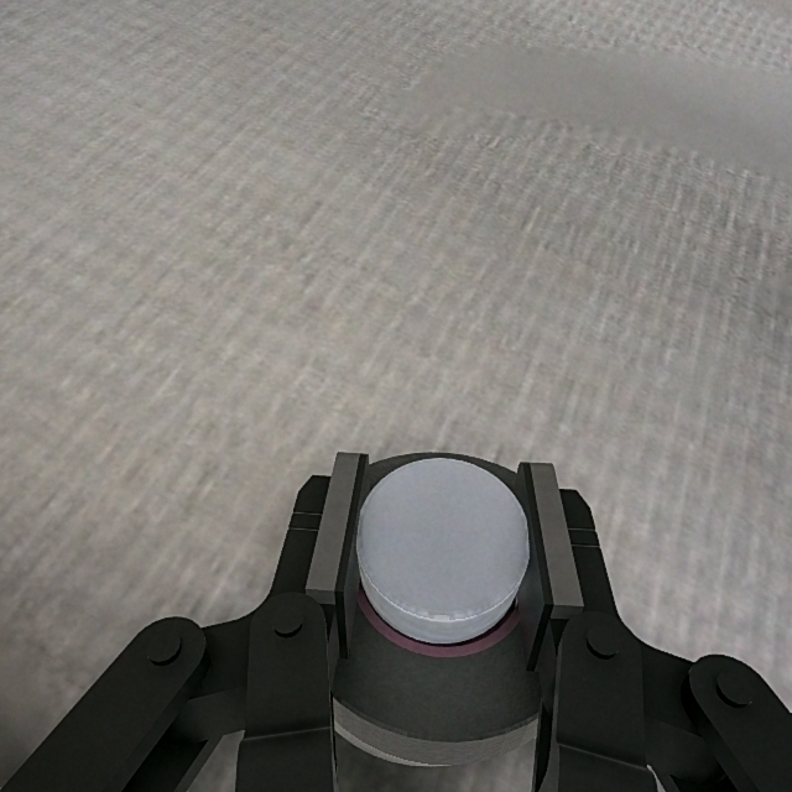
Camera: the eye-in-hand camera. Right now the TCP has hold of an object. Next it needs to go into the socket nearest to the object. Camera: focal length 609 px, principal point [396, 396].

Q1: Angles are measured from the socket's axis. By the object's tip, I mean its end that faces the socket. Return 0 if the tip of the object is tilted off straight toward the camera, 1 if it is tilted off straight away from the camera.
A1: 1
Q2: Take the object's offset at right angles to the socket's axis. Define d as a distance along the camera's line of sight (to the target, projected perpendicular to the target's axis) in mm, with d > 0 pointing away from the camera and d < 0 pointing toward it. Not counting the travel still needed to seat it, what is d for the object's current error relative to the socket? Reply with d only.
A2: -0.6
